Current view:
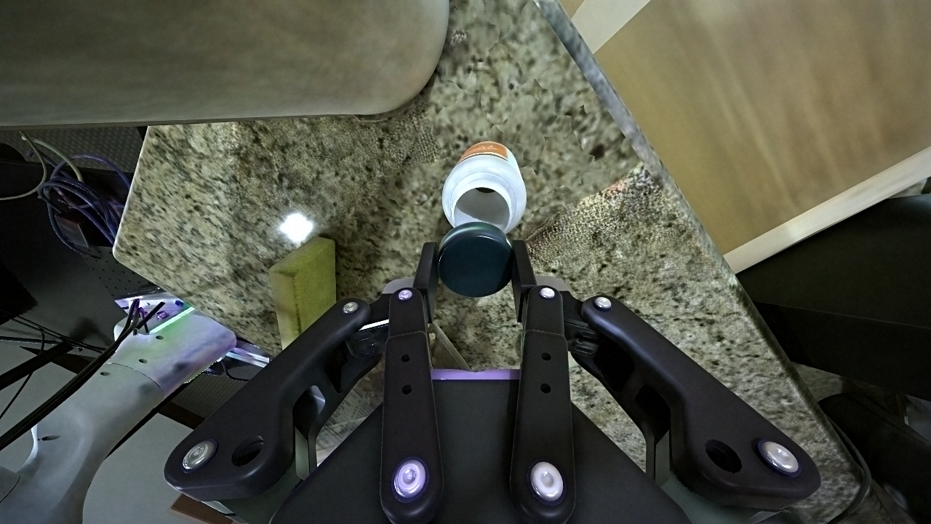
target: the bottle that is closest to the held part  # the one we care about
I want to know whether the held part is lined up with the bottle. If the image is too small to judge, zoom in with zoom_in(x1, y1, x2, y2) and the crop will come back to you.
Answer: zoom_in(390, 130, 590, 330)
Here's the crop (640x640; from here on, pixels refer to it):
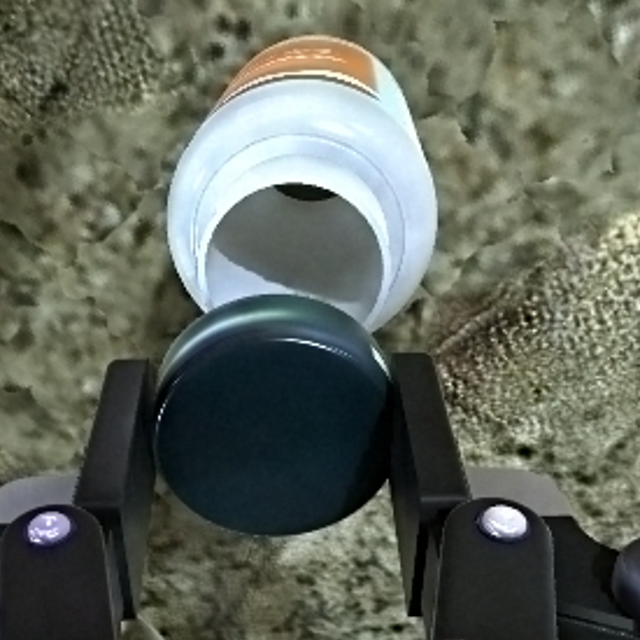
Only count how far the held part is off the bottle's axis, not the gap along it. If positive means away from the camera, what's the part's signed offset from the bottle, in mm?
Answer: +21.0 mm
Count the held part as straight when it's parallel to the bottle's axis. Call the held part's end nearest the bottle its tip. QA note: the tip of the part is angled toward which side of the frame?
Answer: Left
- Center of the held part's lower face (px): [273, 399]
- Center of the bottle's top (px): [293, 272]
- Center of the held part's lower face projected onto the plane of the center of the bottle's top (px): [275, 385]
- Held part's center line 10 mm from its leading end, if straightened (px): [269, 429]
